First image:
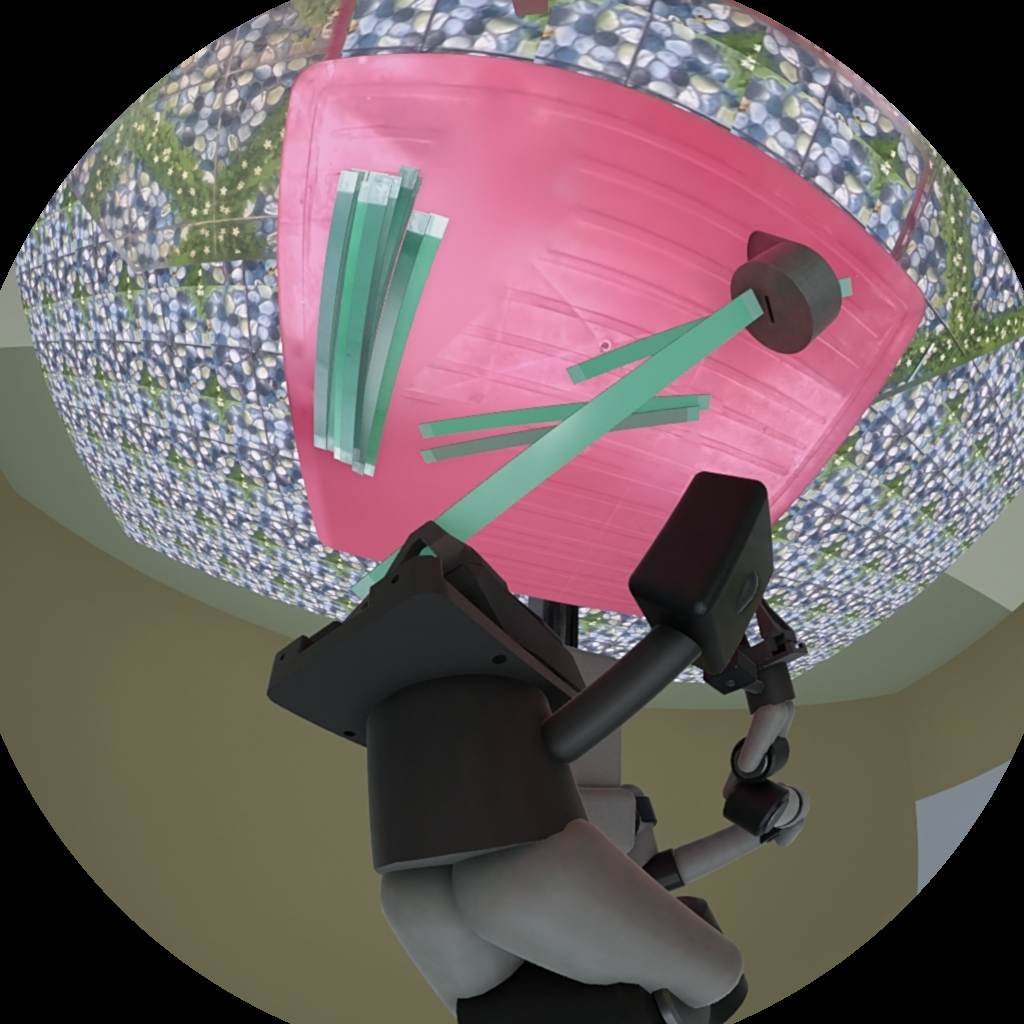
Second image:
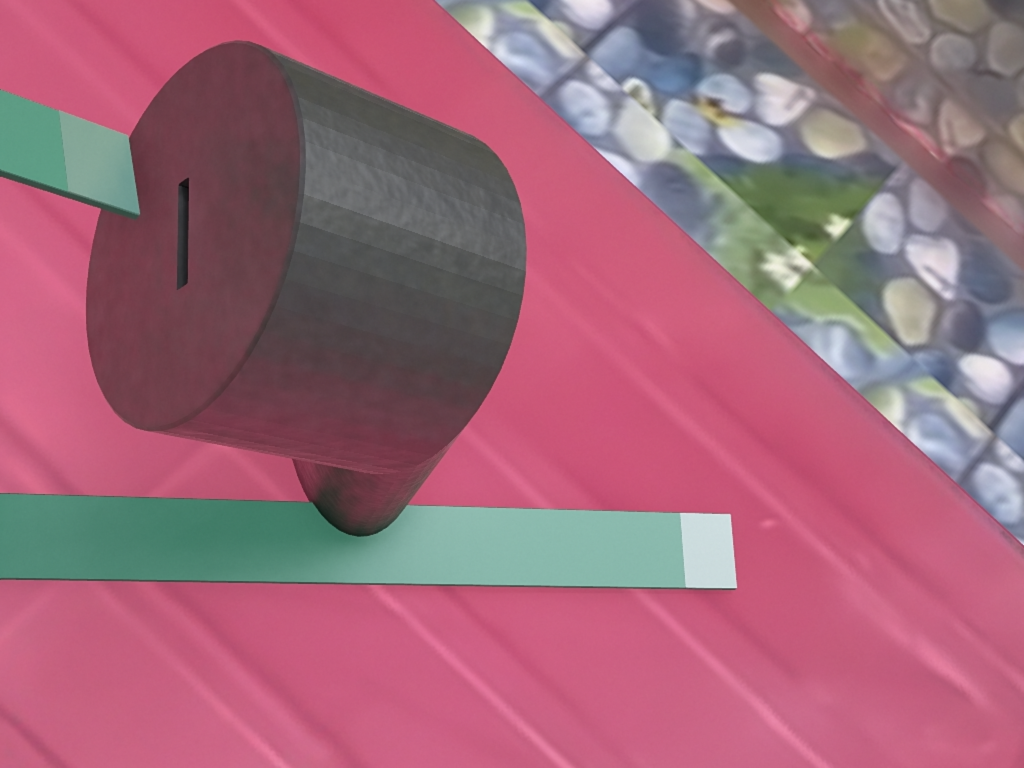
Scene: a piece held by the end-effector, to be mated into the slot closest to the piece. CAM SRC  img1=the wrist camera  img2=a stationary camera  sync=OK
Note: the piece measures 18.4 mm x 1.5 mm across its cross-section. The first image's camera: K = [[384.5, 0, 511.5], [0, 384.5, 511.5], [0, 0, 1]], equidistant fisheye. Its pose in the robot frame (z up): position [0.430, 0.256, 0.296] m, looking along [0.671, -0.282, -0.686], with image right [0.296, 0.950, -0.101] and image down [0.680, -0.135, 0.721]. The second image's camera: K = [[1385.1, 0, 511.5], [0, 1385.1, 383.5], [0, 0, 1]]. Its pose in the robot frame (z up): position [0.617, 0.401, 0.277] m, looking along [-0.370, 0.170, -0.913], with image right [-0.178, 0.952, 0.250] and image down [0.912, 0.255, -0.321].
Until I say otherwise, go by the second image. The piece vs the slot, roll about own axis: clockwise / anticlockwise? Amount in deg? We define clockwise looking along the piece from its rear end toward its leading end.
anticlockwise, 16 degrees
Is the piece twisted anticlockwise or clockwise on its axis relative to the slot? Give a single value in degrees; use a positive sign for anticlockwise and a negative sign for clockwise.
16
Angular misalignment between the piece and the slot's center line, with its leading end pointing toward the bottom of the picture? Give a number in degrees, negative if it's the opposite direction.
1
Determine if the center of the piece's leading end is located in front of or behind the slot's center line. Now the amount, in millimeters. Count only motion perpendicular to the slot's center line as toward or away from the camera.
behind, 7.2 mm
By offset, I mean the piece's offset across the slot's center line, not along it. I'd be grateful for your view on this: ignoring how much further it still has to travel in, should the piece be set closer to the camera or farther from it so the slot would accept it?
closer
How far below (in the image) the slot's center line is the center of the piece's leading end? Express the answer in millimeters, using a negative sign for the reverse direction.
-6.6
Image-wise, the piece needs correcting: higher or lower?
Lower
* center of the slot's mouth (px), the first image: (769, 309)
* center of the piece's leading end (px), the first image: (756, 301)
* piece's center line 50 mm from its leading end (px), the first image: (713, 332)
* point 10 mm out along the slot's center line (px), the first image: (762, 315)
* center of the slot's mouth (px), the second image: (183, 232)
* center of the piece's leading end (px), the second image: (131, 176)
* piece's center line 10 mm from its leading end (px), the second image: (78, 158)
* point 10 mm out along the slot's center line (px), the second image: (130, 217)
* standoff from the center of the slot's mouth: 8.4 mm
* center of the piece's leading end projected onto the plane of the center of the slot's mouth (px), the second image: (175, 190)
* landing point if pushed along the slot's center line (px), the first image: (763, 296)
